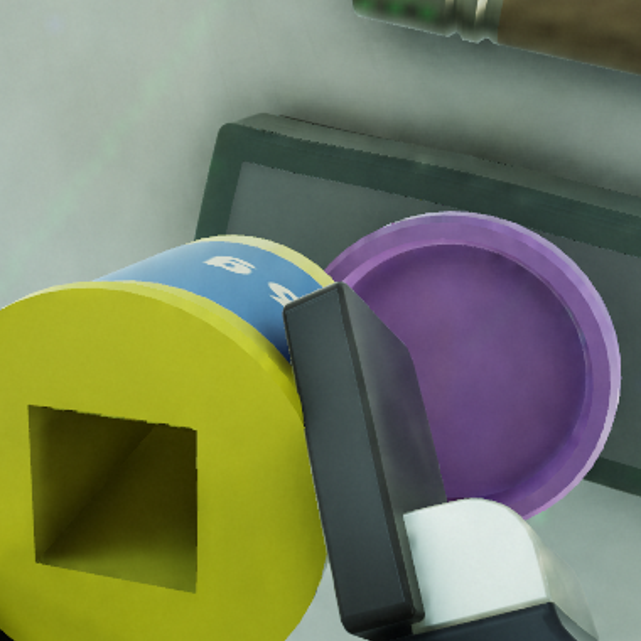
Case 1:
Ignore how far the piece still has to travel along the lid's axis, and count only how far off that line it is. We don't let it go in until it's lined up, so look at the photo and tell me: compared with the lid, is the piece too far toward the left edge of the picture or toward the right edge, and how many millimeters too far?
Toward the left edge, 25 mm

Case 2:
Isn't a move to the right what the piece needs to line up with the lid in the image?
Yes

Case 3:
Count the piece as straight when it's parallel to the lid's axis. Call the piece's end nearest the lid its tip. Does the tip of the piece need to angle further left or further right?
Further right

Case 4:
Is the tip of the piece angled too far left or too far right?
Too far left

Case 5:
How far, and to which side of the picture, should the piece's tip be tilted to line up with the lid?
4.7° to the right

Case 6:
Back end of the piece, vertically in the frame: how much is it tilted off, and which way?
4.6°, down

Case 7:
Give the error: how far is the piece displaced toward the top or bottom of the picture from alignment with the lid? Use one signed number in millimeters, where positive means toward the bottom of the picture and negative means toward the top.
-7 mm

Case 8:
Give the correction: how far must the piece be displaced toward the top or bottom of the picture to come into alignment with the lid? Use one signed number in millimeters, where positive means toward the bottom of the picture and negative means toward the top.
+7 mm

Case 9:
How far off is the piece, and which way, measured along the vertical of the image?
7 mm toward the top
